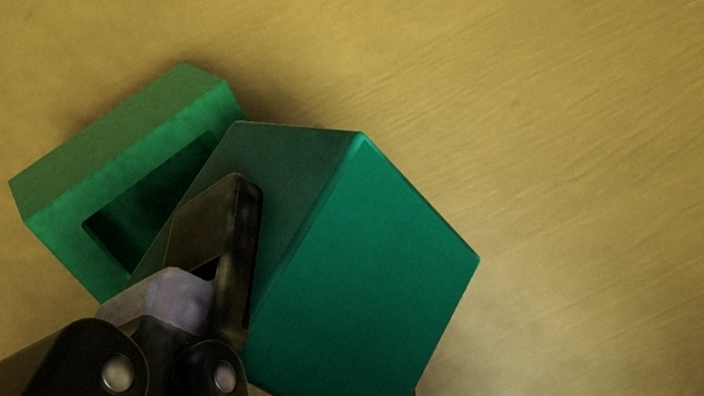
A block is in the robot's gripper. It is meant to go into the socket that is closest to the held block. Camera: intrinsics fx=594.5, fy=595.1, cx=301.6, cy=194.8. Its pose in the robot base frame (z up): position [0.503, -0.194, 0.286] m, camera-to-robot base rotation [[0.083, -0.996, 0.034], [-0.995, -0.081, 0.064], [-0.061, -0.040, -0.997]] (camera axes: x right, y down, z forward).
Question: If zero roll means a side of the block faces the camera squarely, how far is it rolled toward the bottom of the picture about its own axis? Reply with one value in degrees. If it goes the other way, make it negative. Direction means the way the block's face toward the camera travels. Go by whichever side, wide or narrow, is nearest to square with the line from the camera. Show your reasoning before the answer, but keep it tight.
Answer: Across its leading end, its midline runs from (196, 333) to (296, 174)
Square to the camera, that would run from (210, 339) to (285, 166)
So it's rolled about 10° toward the top of the picture
=> -10
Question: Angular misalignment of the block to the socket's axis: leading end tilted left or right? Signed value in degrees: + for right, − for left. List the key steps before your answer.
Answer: Leading end at (248, 251)
30 mm back along its center line: (316, 280)
If it were straight, that would be at (306, 303)
The difference has a component of 12.0 px right
At about 3.92 px/mm, that's 12.0 / 3.92 = 3.1 mm
Its back end leans asin(3.1 / 30) = 6° that way, so its leading end points left
=> -6
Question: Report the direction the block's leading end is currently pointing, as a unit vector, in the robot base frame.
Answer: [0.13, 0.65, -0.75]
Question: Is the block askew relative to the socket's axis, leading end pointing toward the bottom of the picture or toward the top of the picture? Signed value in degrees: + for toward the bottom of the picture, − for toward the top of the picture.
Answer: 9
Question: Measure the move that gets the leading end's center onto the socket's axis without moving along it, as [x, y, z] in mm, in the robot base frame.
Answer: [-13.8, -1.7, -7.0]
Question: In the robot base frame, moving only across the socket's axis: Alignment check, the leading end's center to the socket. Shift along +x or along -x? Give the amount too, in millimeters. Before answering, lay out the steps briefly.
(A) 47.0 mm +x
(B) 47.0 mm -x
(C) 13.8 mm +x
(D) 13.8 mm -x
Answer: Move right ≈ 1.2 mm, along [0.28, -0.81, -0.52]
Move toward the bottom of the picture ≈ 15.5 mm, along [-0.91, -0.05, -0.41]
x: 1.2 × 0.28 + 15.5 × -0.91 = -13.8 mm
=> D
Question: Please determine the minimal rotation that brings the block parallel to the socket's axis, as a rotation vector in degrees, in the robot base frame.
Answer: [-3, -8, -7]
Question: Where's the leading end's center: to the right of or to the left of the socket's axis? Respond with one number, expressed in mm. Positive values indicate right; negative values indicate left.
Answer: -1.2
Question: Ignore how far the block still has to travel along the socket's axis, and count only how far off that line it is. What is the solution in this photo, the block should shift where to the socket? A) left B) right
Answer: B
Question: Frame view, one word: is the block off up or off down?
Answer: up
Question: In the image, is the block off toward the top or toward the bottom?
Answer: Top
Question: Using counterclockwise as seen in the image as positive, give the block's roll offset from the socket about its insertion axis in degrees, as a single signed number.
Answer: 16
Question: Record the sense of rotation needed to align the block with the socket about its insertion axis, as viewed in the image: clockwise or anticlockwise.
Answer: clockwise
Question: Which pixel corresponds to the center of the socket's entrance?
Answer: (187, 231)
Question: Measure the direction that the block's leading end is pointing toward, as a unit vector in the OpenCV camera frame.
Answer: [-0.59, -0.15, 0.79]
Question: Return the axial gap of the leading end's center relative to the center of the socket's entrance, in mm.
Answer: 51.9 mm
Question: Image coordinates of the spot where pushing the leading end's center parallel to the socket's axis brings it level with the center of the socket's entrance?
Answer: (181, 190)
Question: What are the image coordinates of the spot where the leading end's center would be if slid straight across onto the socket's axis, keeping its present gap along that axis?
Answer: (254, 299)
